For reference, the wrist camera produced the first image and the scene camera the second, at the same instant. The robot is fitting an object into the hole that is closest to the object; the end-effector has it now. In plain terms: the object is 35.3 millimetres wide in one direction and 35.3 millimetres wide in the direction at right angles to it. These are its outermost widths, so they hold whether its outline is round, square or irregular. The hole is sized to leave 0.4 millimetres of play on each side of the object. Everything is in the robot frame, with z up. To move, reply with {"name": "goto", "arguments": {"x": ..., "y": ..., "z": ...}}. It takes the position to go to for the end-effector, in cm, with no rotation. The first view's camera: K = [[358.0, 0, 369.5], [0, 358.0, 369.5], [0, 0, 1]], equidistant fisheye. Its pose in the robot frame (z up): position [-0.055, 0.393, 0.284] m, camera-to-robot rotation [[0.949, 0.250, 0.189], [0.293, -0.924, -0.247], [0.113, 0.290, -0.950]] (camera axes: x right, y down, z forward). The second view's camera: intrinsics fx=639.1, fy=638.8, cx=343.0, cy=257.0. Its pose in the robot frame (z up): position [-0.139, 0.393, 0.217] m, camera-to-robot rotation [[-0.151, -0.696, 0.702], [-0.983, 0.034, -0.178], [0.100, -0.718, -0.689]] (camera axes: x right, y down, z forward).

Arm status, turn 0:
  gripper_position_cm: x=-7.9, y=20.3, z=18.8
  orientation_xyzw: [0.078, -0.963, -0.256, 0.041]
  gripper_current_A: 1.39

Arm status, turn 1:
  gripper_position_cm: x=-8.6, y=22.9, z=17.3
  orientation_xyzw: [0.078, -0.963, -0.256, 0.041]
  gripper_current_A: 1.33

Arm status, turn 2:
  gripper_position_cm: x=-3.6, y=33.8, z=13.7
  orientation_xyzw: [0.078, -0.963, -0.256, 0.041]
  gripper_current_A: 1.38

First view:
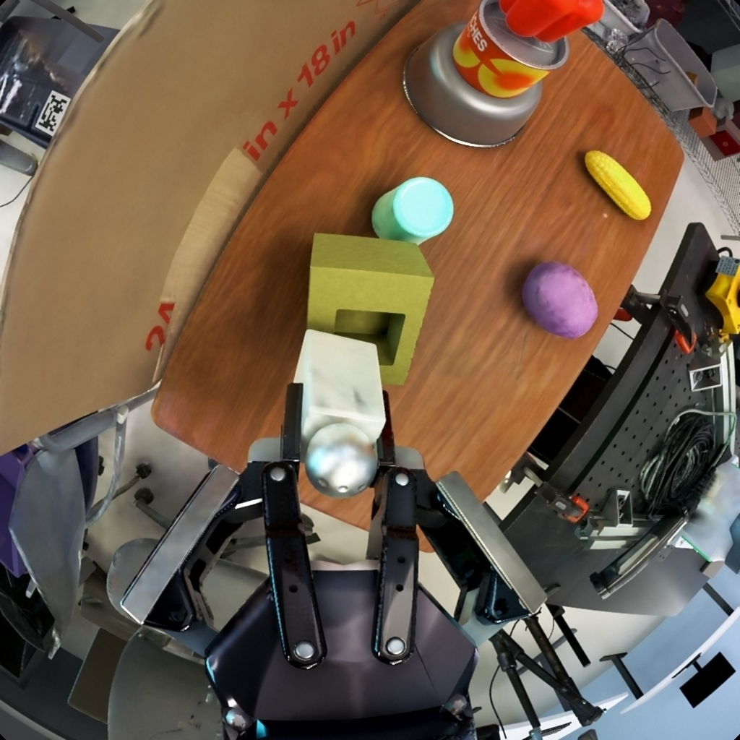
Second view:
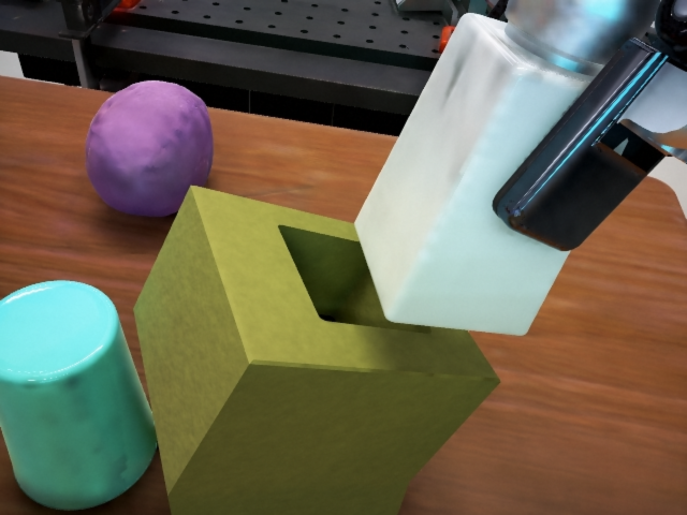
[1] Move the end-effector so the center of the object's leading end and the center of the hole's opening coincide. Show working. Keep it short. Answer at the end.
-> Now at x=-3.6, y=33.8, z=13.7
Move by x=1.5, y=1.5, z=-1.5
x: -3.6 + 1.5 = -2.1
y: 33.8 + 1.5 = 35.3
z: 13.7 - 1.5 = 12.2
Answer: {"name": "goto", "arguments": {"x": -2.1, "y": 35.3, "z": 12.2}}
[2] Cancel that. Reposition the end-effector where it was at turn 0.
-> {"name": "goto", "arguments": {"x": -7.9, "y": 20.3, "z": 18.8}}
